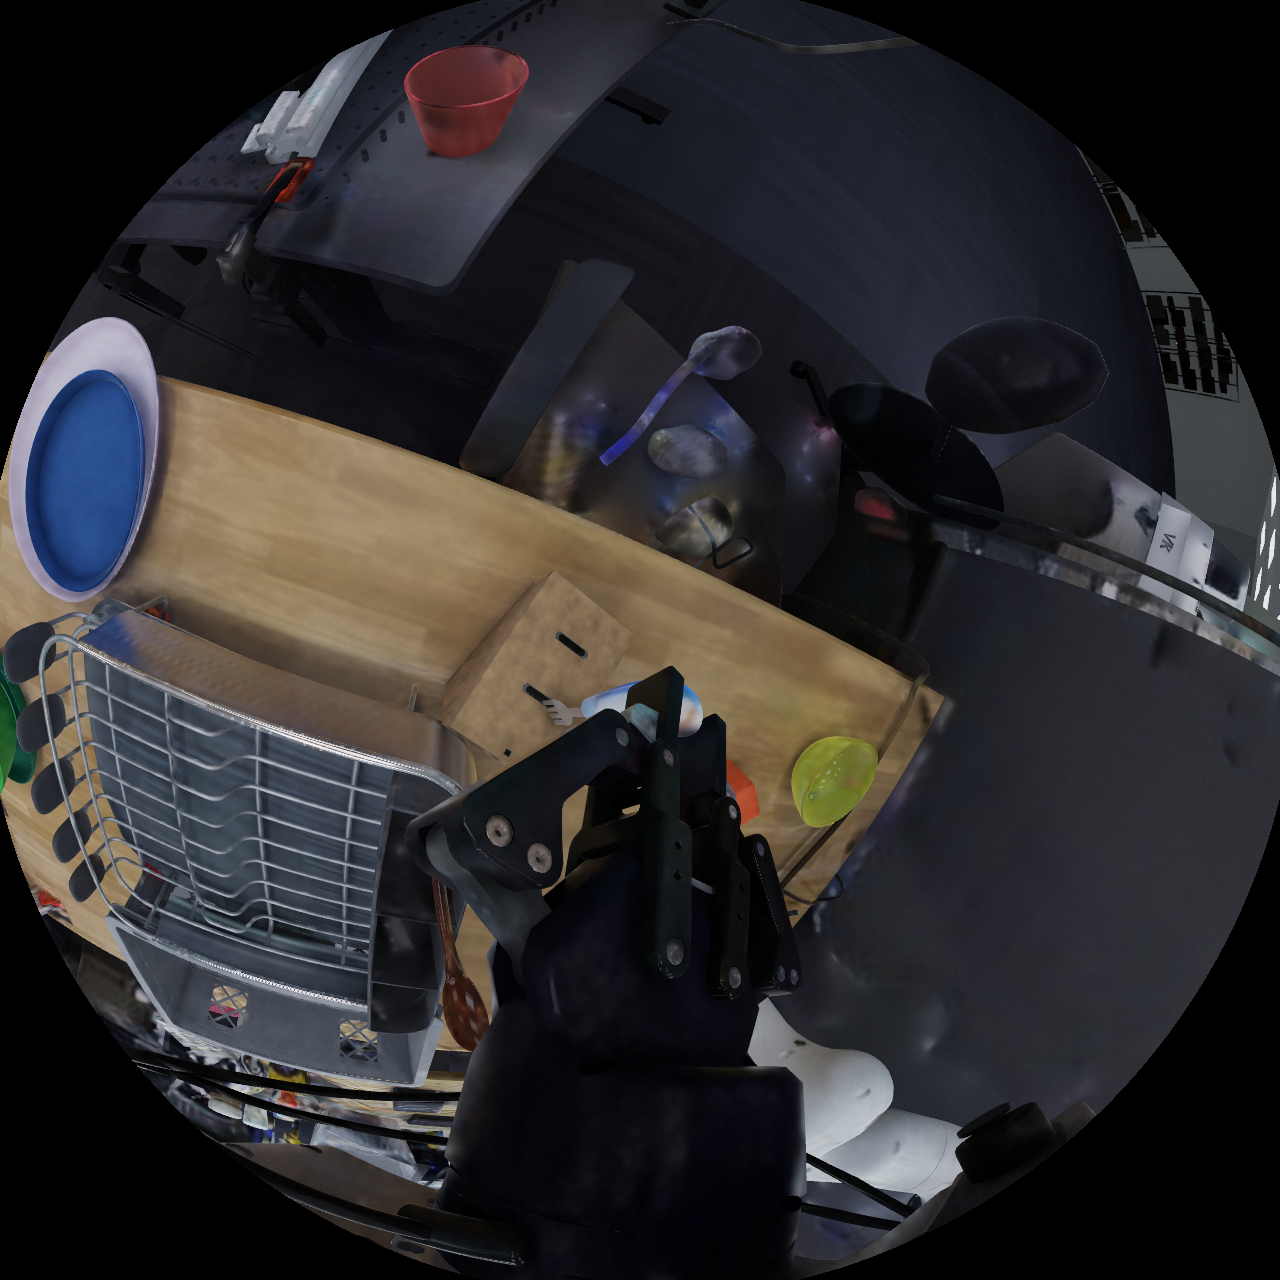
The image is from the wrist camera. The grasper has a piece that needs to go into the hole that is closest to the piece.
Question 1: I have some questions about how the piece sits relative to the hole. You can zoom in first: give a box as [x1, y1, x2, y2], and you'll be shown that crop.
[510, 670, 610, 770]
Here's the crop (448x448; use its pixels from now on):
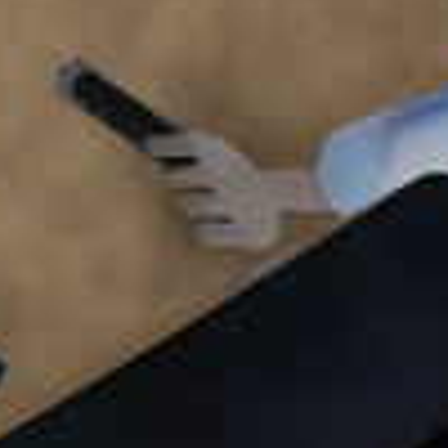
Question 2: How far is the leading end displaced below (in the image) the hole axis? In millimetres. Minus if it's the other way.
9.8
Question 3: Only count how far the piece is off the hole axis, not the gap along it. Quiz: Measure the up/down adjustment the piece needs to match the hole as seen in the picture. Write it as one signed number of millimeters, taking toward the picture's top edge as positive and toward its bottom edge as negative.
+9.8 mm
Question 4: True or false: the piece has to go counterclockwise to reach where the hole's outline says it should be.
True.
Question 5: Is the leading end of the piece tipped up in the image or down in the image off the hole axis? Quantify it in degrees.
0°
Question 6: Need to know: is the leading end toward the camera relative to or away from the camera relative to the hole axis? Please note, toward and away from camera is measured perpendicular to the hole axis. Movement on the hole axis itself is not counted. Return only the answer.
Away
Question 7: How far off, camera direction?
5.1 mm too far from the camera.
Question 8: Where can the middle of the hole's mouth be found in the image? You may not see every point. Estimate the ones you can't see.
[135, 122]
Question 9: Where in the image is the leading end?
[176, 190]
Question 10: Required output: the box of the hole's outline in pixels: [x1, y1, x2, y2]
[71, 71, 198, 172]
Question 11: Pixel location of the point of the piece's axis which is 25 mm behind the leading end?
[245, 188]
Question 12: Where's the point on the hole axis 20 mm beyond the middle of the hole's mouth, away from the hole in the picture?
[185, 117]
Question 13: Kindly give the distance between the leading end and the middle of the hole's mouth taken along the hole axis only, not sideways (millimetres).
1.2
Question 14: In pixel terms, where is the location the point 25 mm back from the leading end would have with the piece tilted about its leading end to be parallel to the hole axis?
[242, 189]
